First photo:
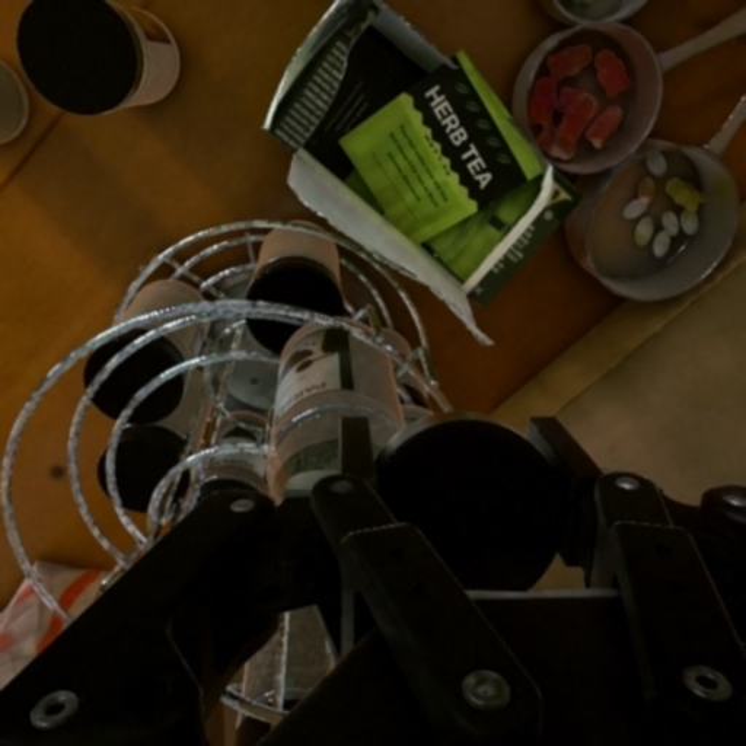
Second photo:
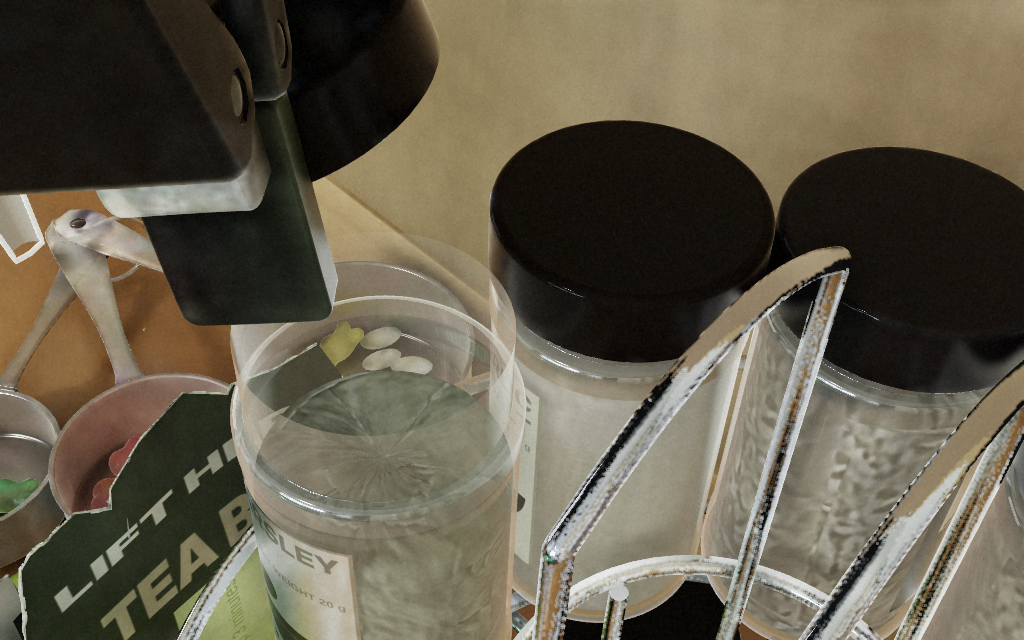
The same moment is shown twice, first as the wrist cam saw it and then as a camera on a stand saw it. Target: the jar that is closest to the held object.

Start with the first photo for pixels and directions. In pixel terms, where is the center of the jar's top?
(341, 471)

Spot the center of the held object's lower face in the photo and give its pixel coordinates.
(456, 503)

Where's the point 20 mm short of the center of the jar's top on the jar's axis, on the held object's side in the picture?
(343, 514)

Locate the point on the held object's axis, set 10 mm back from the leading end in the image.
(464, 516)

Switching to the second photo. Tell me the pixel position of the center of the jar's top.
(379, 393)

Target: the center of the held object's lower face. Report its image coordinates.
(294, 93)

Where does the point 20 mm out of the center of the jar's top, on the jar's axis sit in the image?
(372, 296)

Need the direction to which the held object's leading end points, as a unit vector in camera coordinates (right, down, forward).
[0.30, 0.65, 0.70]

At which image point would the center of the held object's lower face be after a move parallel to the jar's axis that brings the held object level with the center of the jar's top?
(314, 267)

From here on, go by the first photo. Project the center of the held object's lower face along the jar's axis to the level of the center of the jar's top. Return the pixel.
(434, 430)

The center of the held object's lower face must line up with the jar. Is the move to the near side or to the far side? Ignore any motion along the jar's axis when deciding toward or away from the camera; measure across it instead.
Far side

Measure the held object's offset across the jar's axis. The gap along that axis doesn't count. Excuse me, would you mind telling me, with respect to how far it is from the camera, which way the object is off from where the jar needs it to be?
Too near the camera

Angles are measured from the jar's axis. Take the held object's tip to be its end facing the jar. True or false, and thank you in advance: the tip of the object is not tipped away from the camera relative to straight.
False

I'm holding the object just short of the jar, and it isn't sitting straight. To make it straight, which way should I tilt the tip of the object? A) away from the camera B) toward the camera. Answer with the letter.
B

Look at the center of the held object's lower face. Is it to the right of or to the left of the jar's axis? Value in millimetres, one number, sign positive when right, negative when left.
28.5

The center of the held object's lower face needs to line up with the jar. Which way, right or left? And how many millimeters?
Left, 28.5 mm
